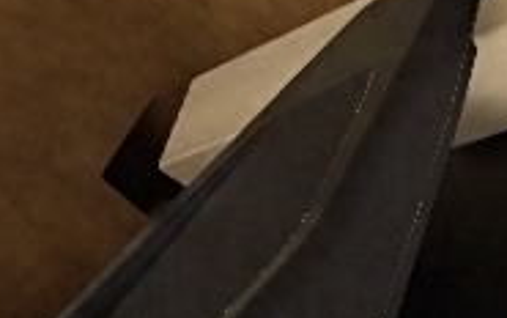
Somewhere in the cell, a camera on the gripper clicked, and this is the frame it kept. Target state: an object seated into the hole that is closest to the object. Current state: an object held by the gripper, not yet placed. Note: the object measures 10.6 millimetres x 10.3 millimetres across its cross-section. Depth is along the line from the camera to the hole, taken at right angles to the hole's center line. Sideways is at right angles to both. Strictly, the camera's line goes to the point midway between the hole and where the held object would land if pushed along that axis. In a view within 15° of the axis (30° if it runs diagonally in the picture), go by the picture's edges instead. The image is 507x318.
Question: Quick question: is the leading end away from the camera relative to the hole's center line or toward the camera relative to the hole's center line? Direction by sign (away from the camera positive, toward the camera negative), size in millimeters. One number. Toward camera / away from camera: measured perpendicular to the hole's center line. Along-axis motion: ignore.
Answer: 0.6

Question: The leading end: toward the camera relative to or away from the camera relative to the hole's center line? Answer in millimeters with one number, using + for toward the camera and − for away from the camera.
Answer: -0.6

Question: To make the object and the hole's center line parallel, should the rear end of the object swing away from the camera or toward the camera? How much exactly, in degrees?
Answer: 1 deg toward

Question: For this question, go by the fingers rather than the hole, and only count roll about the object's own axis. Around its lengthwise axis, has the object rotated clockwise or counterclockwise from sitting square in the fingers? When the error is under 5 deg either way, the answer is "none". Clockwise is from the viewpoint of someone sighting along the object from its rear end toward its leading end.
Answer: none

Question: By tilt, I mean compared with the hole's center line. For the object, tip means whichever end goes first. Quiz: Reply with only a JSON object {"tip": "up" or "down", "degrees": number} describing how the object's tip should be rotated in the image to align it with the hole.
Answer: {"tip": "down", "degrees": 4}

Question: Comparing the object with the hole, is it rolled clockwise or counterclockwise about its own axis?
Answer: counterclockwise

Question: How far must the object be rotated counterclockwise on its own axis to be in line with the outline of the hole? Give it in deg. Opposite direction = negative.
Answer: -11

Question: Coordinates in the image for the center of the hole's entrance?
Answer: [172, 168]

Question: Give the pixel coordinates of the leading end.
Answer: [216, 148]

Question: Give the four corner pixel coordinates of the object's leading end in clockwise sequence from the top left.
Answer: [192, 76], [273, 130], [239, 222], [155, 168]

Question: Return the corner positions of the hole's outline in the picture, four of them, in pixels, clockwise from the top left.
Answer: [156, 90], [240, 161], [187, 249], [99, 176]

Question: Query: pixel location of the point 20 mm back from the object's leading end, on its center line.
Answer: [345, 97]

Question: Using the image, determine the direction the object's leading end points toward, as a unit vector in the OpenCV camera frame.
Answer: [-0.56, 0.24, 0.79]

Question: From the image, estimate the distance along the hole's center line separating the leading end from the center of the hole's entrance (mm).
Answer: 7.6

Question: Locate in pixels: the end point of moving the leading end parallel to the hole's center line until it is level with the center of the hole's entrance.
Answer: [177, 169]

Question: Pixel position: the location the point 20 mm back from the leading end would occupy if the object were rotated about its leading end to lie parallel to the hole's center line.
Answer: [336, 84]

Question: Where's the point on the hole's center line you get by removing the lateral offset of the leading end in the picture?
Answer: [210, 148]

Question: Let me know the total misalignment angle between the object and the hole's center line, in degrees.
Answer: 4
